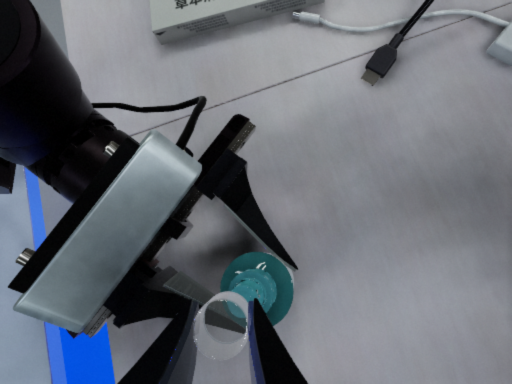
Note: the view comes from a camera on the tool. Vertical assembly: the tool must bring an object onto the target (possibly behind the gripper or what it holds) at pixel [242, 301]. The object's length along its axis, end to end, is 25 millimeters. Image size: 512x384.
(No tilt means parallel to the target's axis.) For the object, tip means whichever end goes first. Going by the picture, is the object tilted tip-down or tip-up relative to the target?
tip-down

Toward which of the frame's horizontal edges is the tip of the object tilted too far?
Toward the bottom edge

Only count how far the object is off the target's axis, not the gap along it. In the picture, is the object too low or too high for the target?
It's too low in the picture.

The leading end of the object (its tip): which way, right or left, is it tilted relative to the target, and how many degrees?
Left, 9°

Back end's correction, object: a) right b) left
b

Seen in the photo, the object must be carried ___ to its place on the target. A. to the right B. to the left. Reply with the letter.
A

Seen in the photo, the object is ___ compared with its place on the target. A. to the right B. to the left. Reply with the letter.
B
